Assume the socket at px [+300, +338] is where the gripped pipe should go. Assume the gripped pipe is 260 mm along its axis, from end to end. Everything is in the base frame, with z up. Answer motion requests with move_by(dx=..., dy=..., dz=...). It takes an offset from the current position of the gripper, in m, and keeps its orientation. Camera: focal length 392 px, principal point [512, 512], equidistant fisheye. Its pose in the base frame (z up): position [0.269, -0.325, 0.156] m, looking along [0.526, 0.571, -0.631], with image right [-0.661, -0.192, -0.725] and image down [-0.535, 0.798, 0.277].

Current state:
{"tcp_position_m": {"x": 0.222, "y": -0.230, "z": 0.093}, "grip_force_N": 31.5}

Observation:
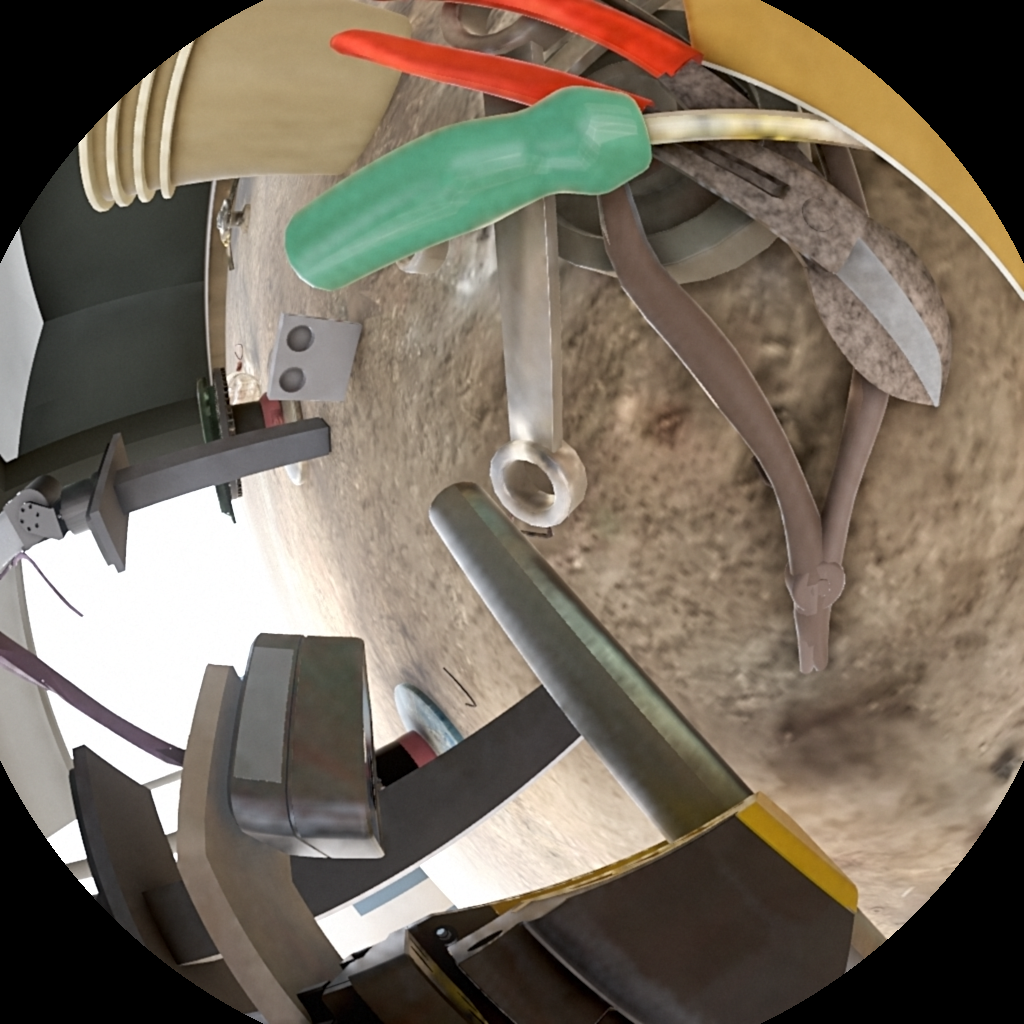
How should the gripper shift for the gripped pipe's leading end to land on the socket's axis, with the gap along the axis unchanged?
move_by(dx=0.000, dy=-0.016, dz=-0.003)
